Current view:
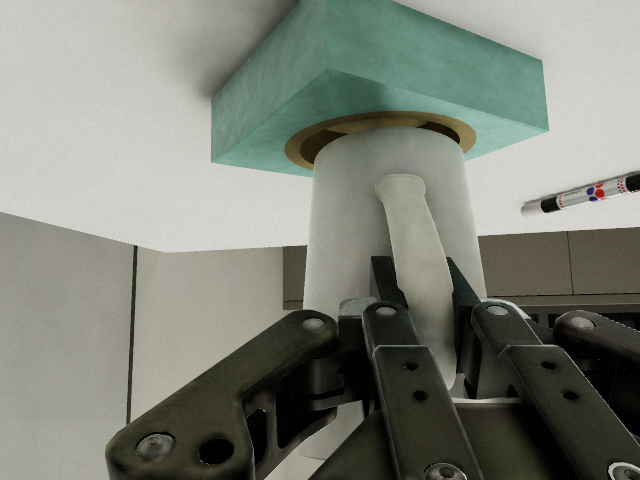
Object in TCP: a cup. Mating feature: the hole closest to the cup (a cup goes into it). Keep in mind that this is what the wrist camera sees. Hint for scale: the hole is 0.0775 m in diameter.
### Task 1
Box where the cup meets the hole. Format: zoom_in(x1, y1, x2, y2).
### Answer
zoom_in(170, 0, 540, 370)
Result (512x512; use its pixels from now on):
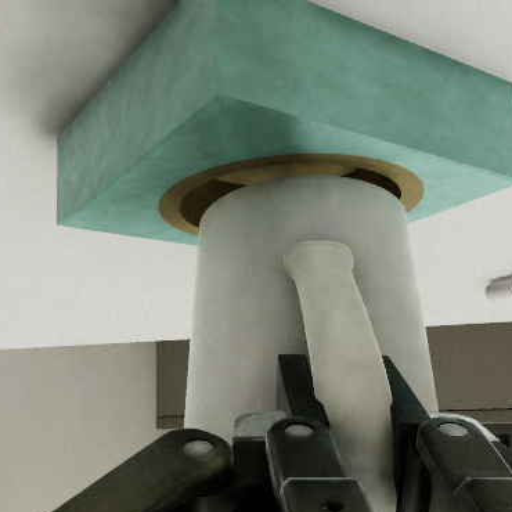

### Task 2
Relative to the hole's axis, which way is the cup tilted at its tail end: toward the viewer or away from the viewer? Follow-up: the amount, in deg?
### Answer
Toward, 8 degrees

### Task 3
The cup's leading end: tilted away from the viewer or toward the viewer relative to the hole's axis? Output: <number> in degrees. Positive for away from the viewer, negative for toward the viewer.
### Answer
8

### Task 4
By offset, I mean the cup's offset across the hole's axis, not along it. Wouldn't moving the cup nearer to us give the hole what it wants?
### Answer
No

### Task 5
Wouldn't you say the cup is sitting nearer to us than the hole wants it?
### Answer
Yes
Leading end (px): x=300, y=225
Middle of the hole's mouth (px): x=288, y=206
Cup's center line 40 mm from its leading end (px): x=305, y=336
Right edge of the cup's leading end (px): x=405, y=219
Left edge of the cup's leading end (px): x=200, y=231
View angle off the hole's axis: 71 degrees
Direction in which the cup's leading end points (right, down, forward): [0.00, -0.96, 0.29]
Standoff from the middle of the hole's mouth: 8.8 mm
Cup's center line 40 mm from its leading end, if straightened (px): x=306, y=340
